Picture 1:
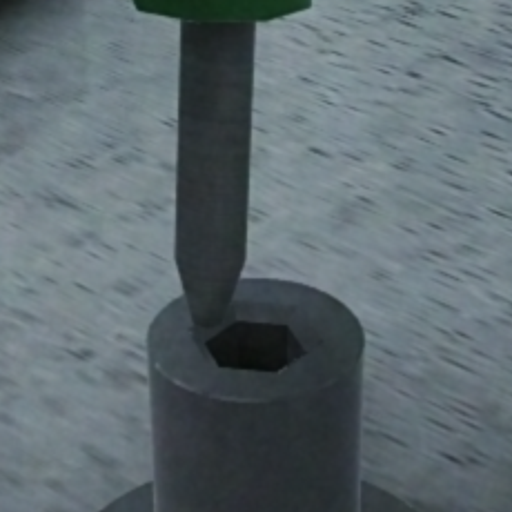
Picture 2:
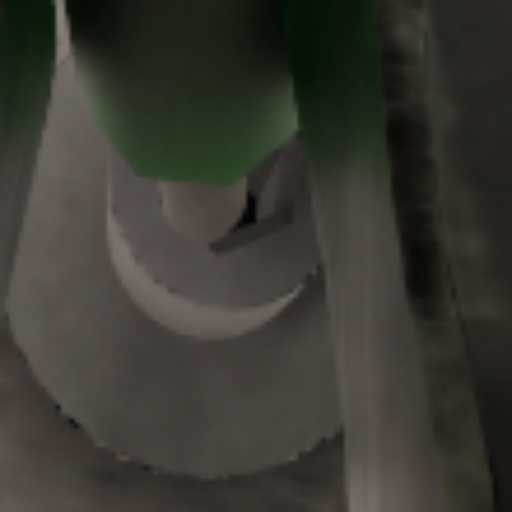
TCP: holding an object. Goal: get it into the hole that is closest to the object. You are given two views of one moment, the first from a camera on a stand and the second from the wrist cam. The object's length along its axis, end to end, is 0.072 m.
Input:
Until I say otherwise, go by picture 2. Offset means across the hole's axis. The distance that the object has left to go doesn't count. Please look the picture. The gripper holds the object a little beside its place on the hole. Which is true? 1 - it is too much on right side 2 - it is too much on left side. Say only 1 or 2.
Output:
2

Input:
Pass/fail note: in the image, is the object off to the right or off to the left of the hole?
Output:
Off to the left

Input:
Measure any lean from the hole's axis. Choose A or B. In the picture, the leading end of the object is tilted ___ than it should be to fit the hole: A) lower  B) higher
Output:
A

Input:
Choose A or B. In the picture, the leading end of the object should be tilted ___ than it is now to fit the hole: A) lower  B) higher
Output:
B

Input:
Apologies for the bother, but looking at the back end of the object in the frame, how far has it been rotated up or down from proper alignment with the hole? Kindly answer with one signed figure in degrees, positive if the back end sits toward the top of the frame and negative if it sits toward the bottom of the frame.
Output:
+11.9°

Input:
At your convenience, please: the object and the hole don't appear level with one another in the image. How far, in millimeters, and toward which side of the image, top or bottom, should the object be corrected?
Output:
Toward the top, 4.9 mm

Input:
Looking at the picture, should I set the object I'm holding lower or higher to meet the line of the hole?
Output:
higher

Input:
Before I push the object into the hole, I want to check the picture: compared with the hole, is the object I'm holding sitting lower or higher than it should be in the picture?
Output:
lower

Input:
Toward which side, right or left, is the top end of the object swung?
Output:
left

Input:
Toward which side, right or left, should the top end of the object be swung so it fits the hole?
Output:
right
